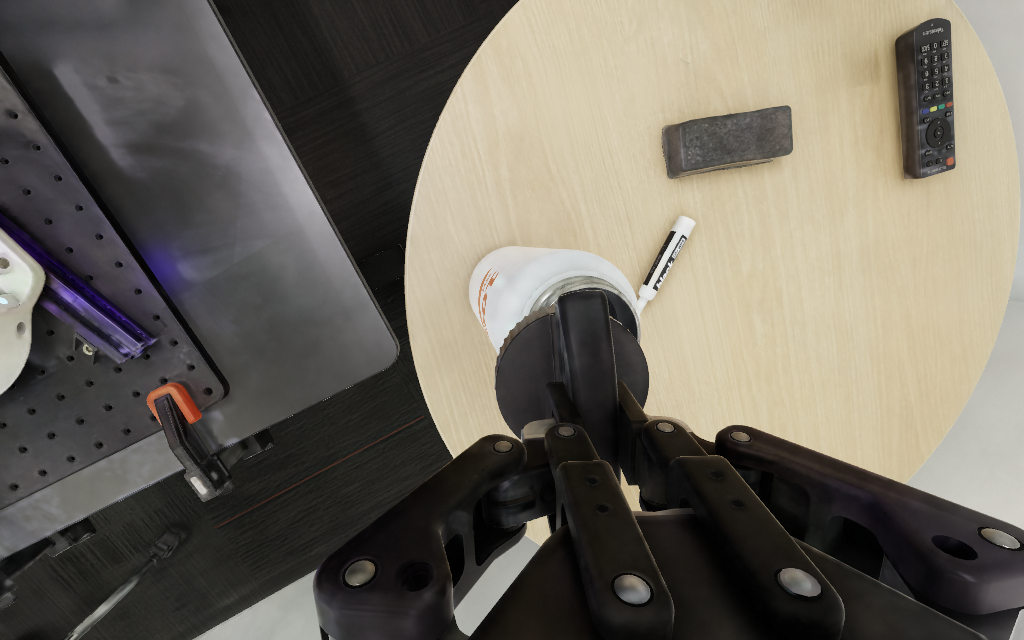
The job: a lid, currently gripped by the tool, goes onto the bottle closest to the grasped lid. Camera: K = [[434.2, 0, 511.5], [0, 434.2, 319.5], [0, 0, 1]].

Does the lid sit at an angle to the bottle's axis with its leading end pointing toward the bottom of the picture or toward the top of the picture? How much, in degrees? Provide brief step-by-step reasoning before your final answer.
Leading end at (565, 371)
50 mm back along its center line: (587, 411)
If it were straight, that would be at (604, 410)
The difference has a component of 0.3 px toward the bottom of the picture
At about 2.56 px/mm, that's 0.3 / 2.56 = 0.1 mm
Its back end leans asin(0.1 / 50) = 0° that way
So: 0°

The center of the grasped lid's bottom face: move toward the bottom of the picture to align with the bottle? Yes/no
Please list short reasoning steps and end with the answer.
Leading end at (565, 371), bottle at (589, 339)
Gap along the axis ≈ 15.9 mm
Pushed straight on, it lands at (556, 362)
Its miss has a component of 21.9 px toward the bottom of the picture
Scale that way ≈ 1.87 px/mm
Offset = 21.9 / 1.87 = 11.7 mm
So: no

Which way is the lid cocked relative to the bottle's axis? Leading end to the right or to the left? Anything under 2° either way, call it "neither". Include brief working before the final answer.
Leading end at (565, 371)
50 mm back along its center line: (587, 411)
If it were straight, that would be at (604, 410)
The difference has a component of 17.0 px to the left
At about 2.57 px/mm, that's 17.0 / 2.57 = 6.6 mm
Its back end leans asin(6.6 / 50) = 8° that way, so its leading end points to the right
So: right

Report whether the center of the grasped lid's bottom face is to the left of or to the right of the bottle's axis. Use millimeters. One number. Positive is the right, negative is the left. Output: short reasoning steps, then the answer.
Leading end at (565, 371), bottle at (589, 339)
Gap along the axis ≈ 15.9 mm
Pushed straight on, it lands at (556, 362)
Its miss has a component of 33.2 px to the left
Scale that way ≈ 1.85 px/mm
Offset = 33.2 / 1.85 = 17.9 mm
So: -17.9
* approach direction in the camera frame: [-0.18, -0.18, 0.97]
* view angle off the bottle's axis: 24°
